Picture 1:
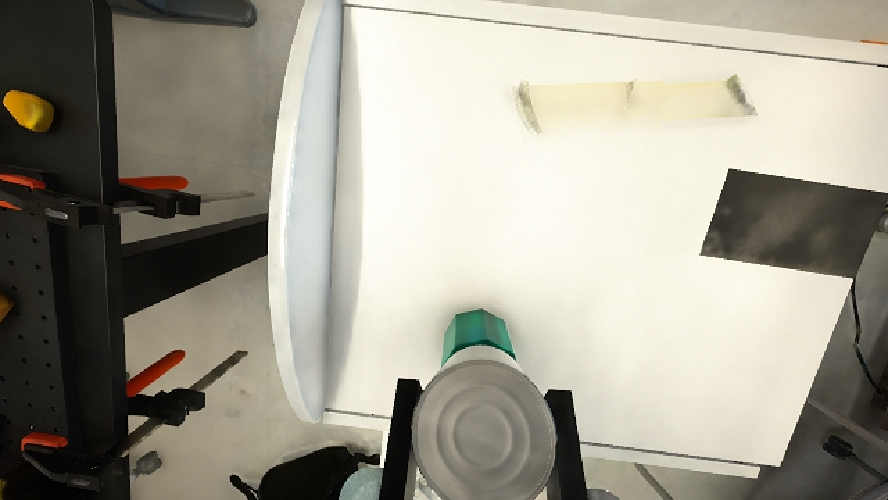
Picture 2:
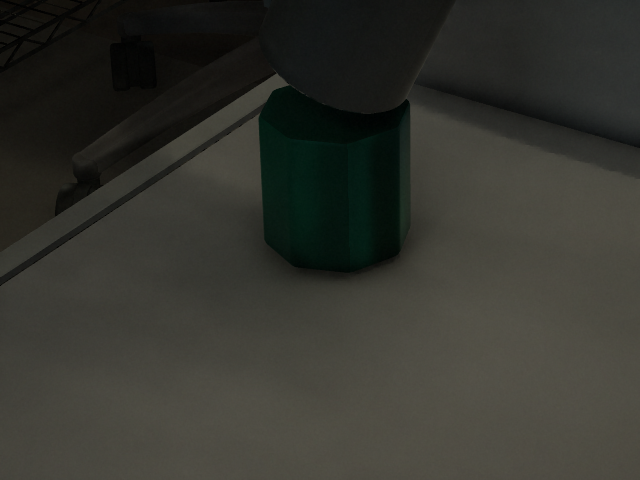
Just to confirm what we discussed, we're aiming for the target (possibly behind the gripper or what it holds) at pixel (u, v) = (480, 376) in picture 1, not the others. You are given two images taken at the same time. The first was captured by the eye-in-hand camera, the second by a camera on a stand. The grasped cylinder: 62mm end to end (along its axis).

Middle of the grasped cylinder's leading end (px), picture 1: x=481, y=392
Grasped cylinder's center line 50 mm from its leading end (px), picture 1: x=482, y=424
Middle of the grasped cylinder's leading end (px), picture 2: x=333, y=63
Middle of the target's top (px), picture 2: x=333, y=106
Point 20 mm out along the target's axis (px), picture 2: x=332, y=39
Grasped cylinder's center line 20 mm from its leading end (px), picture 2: x=361, y=3
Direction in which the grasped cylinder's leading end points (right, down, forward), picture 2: [-0.36, 0.72, 0.59]
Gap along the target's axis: 13.0 mm
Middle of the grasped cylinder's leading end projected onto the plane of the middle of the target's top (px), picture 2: x=334, y=106
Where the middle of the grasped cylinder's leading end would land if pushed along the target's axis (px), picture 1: x=480, y=376
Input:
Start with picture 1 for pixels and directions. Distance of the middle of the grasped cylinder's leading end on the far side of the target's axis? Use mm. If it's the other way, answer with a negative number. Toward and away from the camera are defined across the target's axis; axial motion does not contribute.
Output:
-0.1
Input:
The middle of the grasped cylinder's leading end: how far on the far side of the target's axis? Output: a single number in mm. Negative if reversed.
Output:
-0.1
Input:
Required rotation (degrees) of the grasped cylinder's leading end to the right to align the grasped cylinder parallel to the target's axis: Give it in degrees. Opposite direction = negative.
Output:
-1
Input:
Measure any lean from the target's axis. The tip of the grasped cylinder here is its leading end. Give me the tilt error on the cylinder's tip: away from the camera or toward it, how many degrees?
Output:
Away from the camera, 24°
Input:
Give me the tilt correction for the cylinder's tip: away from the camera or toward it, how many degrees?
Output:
Toward the camera, 24°
